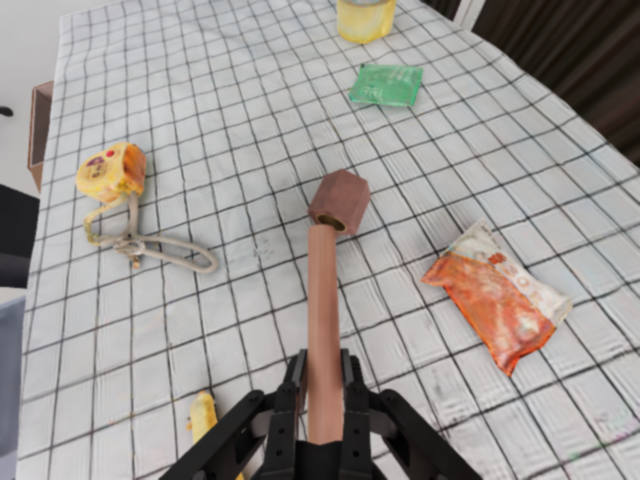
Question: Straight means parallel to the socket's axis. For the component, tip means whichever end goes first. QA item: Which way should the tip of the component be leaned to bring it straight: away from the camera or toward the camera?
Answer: The tip should be leaned 4° toward the camera.

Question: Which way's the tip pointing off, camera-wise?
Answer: Away from the camera.

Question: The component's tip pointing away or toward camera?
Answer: away

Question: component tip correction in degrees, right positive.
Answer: 24

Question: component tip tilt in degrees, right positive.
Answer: -24

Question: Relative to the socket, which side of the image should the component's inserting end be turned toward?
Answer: Right

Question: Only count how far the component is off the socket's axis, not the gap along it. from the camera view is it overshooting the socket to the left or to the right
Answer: to the left

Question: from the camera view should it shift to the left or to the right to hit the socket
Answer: to the right
